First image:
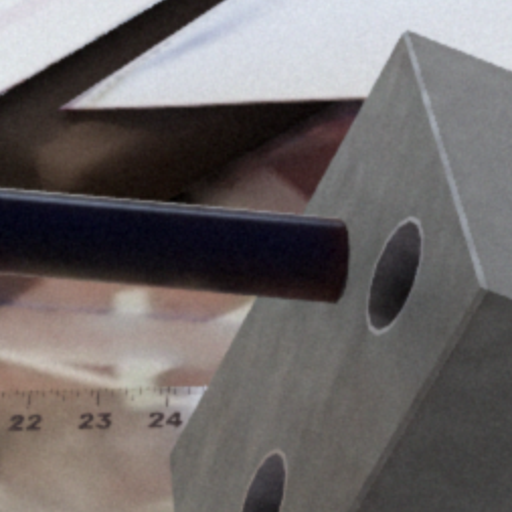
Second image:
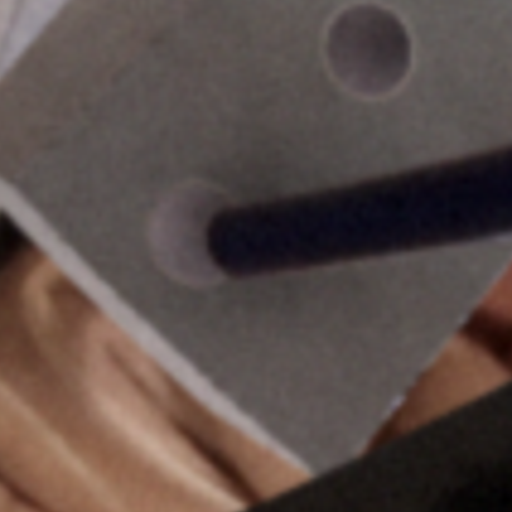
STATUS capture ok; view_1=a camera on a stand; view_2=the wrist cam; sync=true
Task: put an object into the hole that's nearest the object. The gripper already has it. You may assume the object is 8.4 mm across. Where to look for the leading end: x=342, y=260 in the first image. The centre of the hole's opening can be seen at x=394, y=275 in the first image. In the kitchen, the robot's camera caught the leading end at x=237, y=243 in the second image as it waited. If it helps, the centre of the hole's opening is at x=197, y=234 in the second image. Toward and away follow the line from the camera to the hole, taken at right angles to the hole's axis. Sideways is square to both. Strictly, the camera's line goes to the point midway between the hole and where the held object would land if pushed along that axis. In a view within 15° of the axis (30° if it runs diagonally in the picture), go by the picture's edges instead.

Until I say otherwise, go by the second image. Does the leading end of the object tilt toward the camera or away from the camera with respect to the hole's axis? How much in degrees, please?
6.8° toward
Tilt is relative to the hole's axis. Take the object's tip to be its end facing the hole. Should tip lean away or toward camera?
away
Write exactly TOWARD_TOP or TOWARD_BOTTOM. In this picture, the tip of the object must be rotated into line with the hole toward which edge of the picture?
TOWARD_TOP
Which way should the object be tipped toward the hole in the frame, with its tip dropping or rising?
rising
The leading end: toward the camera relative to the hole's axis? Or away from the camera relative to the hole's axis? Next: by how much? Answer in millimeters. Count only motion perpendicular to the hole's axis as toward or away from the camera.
2.9 mm away
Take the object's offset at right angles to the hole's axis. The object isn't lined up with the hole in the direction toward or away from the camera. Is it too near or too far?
Too far
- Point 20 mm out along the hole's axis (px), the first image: x=208, y=204
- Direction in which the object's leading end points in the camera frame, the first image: [1.00, 0.09, 0.00]
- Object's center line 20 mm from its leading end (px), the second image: x=340, y=225
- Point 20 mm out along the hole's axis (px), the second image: x=262, y=261
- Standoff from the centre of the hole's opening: 4.5 mm
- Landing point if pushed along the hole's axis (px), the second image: x=223, y=237
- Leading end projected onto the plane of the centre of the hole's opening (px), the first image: x=382, y=276
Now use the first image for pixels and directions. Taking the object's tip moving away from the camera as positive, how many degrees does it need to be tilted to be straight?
8.3°
